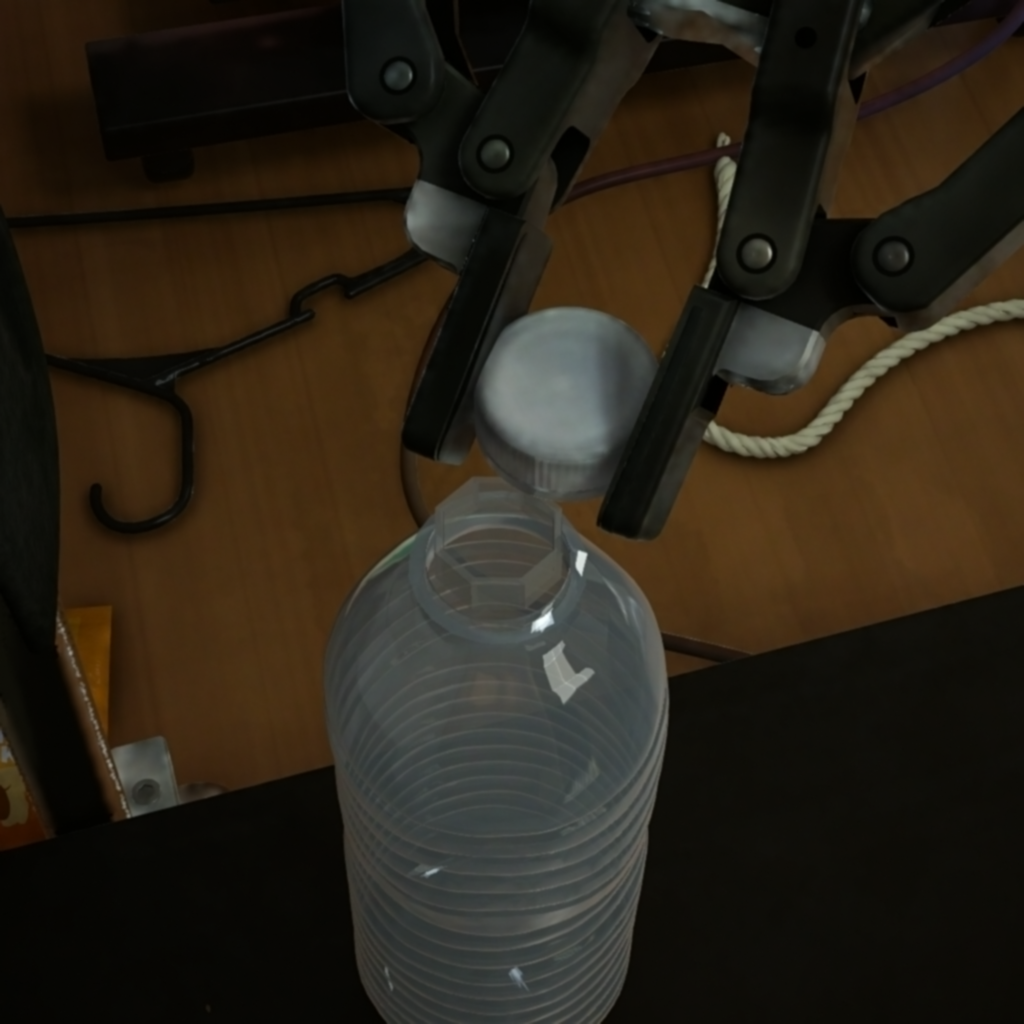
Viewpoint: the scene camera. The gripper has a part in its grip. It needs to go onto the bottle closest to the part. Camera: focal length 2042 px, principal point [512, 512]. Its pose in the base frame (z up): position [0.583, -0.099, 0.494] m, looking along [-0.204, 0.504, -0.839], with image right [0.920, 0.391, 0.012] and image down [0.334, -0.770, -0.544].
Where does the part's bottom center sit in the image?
[567, 422]
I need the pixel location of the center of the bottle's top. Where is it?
[499, 529]
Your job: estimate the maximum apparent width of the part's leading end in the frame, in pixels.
185
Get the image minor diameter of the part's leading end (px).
155
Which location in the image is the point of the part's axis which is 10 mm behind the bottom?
[568, 387]
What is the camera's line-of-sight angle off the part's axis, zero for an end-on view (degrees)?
32
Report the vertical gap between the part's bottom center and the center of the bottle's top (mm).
35.5
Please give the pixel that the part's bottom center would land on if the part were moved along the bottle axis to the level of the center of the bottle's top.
[560, 544]
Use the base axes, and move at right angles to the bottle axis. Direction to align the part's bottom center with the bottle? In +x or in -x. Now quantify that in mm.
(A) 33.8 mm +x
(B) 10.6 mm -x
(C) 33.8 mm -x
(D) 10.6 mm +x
B
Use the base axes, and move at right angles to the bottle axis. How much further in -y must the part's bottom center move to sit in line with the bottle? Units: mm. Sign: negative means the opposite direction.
1.5
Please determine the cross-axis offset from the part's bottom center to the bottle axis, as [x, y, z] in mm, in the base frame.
[-10.6, -1.5, 0.0]
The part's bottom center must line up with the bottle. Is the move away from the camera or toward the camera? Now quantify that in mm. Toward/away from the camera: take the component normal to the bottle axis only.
2.5 mm away
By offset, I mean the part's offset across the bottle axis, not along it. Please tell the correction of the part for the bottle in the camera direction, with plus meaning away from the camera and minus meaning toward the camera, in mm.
+2.5 mm
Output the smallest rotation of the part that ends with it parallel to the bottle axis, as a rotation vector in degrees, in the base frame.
[-3, 0, 0]
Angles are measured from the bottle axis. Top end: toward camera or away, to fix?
away
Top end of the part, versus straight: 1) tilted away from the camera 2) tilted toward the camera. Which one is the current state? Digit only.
2
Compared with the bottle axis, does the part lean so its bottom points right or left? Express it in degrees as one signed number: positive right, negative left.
1
